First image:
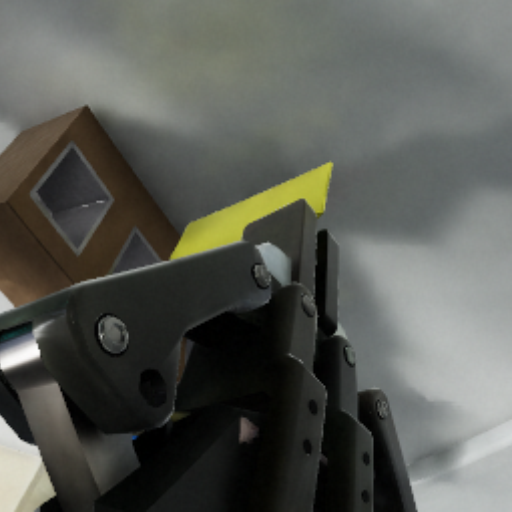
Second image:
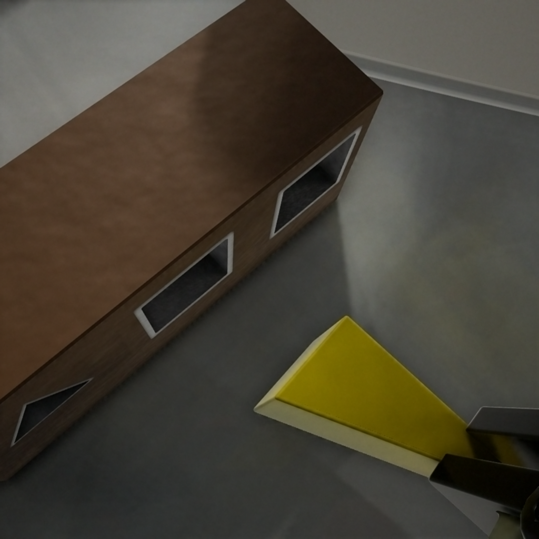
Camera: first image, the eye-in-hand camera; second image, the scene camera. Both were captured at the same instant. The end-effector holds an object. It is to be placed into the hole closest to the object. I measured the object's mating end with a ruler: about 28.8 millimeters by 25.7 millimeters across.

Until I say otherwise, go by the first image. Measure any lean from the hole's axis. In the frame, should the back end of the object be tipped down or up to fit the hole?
down
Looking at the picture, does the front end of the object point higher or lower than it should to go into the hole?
lower
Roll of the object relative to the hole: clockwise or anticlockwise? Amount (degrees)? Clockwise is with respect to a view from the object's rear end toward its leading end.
6° clockwise
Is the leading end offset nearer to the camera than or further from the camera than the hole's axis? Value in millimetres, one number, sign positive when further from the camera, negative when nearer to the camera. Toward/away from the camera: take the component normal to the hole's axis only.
-10
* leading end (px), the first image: [195, 272]
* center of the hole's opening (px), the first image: [139, 279]
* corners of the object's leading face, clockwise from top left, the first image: [188, 223], [224, 271], [202, 323], [161, 271]
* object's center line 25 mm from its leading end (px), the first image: [254, 252]
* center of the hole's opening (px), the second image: [189, 289]
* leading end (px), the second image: [296, 364]
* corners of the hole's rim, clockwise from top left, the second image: [140, 308], [227, 237], [227, 273], [155, 333]
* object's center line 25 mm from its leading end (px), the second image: [374, 437]
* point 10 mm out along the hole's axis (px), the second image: [214, 316]
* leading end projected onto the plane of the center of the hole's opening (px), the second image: [205, 265]
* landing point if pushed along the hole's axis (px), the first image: [124, 283]
